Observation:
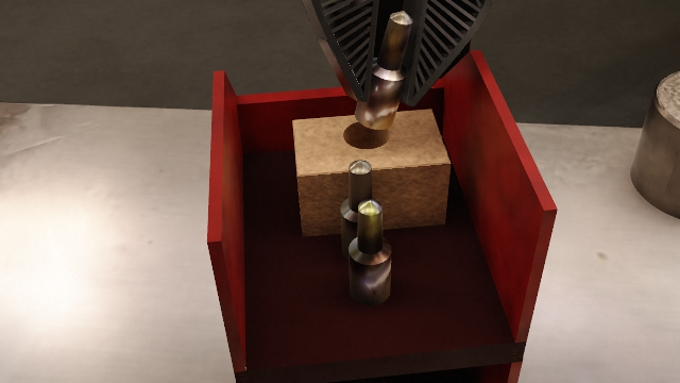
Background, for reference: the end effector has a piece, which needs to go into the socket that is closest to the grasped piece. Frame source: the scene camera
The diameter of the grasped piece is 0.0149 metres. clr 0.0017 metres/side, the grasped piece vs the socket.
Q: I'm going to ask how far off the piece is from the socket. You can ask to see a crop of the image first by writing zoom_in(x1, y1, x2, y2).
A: zoom_in(220, 0, 480, 260)
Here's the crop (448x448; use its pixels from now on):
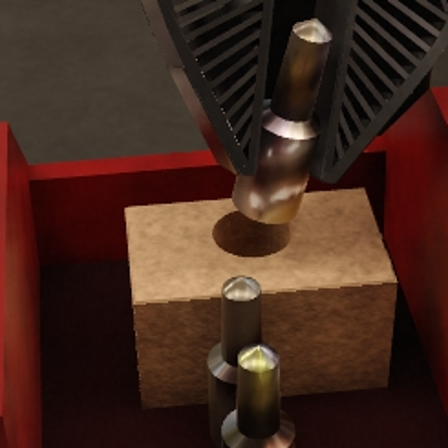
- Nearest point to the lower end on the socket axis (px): (252, 188)
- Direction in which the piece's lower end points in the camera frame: [-0.19, 0.74, 0.64]
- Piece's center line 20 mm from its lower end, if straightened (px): (265, 124)
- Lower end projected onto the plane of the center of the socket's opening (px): (265, 247)

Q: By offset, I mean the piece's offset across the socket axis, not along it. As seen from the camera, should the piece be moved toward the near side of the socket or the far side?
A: far

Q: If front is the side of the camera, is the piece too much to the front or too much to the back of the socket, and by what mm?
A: Too much to the front, 6 mm.
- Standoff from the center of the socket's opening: 12 mm

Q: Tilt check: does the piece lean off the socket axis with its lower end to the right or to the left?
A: Left
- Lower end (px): (265, 202)
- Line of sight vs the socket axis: 53 deg
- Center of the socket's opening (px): (252, 232)
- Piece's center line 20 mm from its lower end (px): (286, 125)
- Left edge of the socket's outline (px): (212, 232)
